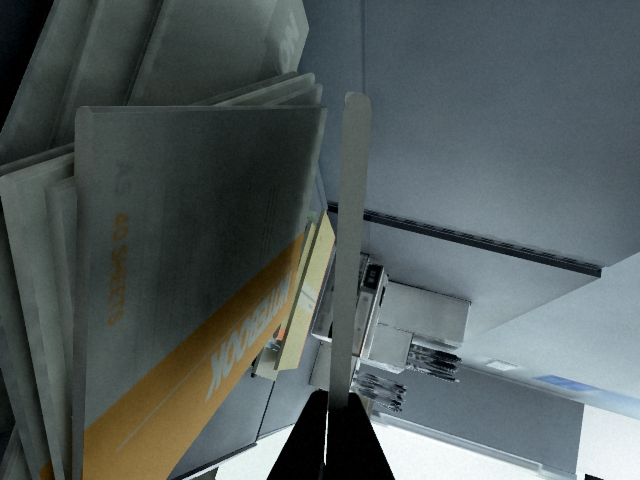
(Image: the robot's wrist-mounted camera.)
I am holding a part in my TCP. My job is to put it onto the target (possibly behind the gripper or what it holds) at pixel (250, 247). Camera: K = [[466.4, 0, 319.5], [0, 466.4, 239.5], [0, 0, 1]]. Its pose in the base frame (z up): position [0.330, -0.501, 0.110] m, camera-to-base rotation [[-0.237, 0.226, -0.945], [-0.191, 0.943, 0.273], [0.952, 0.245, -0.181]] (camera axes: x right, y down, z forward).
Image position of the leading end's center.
[336, 270]

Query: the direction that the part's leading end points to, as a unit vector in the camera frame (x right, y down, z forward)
[-1.00, -0.05, 0.04]

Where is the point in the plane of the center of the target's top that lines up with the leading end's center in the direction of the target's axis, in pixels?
[246, 246]

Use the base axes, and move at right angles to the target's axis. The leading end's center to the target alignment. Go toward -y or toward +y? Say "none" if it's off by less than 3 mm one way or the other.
none

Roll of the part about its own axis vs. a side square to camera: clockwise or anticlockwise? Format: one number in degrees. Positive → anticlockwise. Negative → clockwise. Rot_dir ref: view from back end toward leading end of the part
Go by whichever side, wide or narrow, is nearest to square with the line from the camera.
21

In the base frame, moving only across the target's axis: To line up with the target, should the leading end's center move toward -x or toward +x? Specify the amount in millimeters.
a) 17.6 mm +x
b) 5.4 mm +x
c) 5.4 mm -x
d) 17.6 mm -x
c

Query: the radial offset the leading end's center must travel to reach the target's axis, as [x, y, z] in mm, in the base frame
[-5.4, 1.8, 0.0]

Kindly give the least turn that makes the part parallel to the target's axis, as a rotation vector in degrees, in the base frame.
[-9, 11, 0]

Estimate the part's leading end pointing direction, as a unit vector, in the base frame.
[0.19, 0.15, -0.97]

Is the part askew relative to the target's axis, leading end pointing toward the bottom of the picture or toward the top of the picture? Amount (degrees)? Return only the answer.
down, 12°

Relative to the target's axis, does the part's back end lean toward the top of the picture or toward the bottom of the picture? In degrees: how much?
up, 12°

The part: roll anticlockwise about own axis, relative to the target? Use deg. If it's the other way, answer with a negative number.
0

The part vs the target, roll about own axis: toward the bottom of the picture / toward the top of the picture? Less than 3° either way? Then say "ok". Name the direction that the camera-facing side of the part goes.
ok

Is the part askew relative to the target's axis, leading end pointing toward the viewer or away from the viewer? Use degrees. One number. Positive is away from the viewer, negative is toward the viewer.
-7

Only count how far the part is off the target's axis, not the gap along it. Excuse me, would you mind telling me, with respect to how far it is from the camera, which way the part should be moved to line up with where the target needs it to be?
Farther from the camera

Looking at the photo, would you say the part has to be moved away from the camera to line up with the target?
Yes
